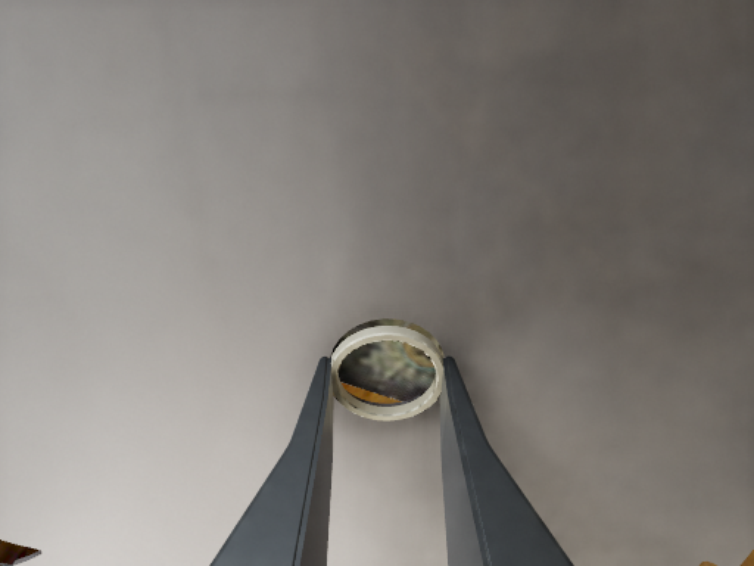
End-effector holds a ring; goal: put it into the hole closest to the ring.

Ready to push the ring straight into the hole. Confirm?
Yes. It's lined up and straight, so guide it straight in.
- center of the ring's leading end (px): [386, 371]
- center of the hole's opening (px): [387, 366]
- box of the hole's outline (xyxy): [329, 318, 445, 408]
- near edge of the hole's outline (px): [385, 318]
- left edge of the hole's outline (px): [329, 367]
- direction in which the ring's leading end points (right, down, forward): [0.00, -0.55, 0.84]
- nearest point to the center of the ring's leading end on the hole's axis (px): [387, 370]
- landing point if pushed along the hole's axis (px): [386, 366]
